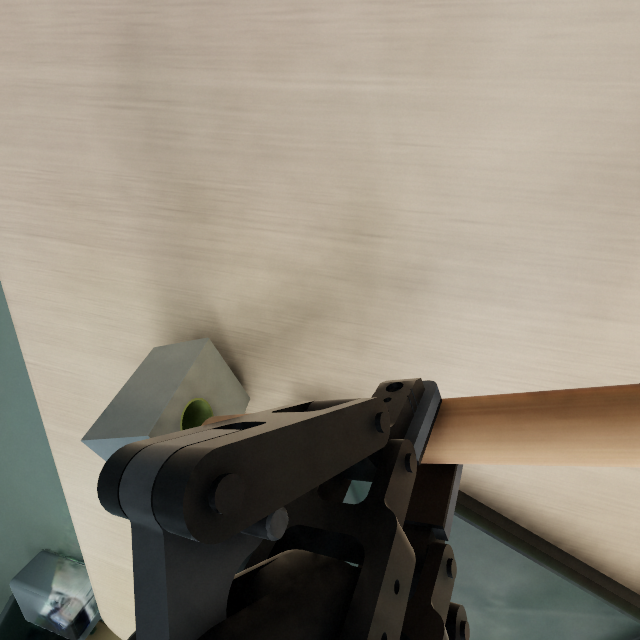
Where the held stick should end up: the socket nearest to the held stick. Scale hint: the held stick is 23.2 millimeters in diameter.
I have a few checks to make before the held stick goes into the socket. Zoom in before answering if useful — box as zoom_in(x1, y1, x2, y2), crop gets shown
zoom_in(150, 380, 280, 510)
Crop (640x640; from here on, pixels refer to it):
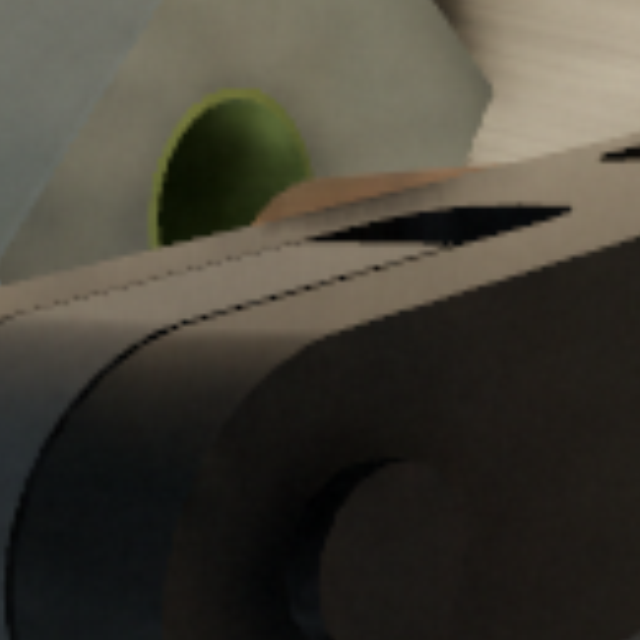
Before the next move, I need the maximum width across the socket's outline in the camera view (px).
227 px
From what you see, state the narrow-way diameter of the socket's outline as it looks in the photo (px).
149 px
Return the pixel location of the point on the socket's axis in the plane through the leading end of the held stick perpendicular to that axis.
(281,206)
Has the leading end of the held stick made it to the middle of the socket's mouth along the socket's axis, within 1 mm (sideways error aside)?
No
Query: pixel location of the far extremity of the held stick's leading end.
(389,274)
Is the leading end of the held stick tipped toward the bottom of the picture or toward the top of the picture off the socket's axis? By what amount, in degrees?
Up, 1 degree
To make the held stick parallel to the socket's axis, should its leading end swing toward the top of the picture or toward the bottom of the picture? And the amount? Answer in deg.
Down, 1 degree
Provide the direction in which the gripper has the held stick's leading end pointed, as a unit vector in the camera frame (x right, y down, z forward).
[-0.83, 0.20, 0.52]
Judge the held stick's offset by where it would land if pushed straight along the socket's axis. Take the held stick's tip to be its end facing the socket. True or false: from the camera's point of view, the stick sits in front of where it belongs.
False
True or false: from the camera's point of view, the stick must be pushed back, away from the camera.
False
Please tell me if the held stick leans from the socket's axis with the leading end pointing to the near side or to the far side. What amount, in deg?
Far side, 12 degrees
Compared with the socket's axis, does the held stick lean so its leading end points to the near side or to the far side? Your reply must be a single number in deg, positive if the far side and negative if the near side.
12
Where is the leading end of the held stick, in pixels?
(312,281)
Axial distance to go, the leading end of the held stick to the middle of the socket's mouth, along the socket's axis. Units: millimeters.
6.3 mm
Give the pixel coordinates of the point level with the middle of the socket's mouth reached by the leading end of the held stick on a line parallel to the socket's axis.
(267,284)
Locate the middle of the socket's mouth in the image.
(237,210)
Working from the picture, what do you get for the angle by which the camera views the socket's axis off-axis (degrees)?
50 degrees
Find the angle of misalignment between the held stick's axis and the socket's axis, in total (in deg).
12 degrees
